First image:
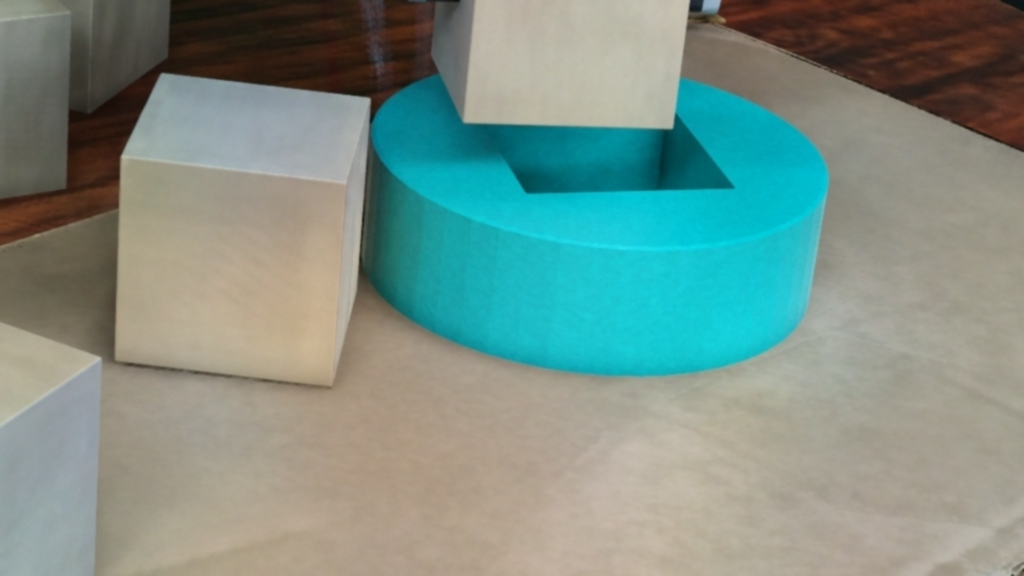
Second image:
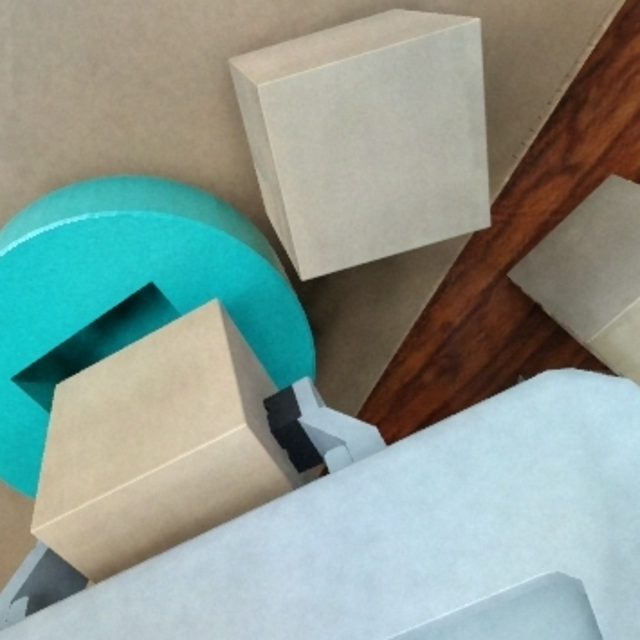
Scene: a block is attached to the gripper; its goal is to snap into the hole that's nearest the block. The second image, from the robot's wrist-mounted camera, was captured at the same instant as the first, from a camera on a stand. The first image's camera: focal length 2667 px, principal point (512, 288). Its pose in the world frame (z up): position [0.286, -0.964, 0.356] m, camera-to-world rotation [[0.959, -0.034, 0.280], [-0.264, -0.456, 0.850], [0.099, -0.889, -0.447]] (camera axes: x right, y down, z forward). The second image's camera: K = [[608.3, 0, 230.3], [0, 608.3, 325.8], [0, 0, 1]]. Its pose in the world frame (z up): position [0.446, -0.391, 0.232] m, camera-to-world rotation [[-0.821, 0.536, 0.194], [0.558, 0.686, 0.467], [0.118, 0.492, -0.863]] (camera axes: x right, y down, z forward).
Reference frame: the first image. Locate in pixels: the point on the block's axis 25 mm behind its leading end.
(557, 9)
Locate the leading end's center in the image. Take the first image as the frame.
(548, 92)
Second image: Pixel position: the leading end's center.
(181, 400)
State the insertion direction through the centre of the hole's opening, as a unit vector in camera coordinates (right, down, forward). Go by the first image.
[-0.10, 0.89, 0.45]
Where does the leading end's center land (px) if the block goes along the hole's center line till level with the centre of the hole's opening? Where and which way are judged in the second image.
(179, 375)
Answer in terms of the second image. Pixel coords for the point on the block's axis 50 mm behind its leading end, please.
(195, 518)
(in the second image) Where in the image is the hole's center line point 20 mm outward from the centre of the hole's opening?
(134, 422)
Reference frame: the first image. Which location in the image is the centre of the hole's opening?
(600, 146)
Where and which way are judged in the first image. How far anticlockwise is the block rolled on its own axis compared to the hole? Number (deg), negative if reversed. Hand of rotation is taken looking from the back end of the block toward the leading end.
-5
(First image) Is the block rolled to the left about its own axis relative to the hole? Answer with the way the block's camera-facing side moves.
Yes
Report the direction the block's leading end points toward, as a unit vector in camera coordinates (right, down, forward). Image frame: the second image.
[-0.14, -0.54, 0.83]
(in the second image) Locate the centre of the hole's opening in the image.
(135, 388)
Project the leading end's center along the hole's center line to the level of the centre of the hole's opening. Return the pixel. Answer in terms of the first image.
(543, 139)
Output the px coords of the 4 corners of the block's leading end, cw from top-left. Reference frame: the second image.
(55, 384), (217, 296), (295, 414), (152, 486)
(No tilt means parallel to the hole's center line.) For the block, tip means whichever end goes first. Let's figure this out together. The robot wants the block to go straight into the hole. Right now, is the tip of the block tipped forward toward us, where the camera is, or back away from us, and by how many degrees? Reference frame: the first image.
Forward toward us, 4 degrees.
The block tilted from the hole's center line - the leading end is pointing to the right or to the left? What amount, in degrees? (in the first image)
0°
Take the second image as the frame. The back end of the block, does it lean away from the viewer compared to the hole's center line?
Yes
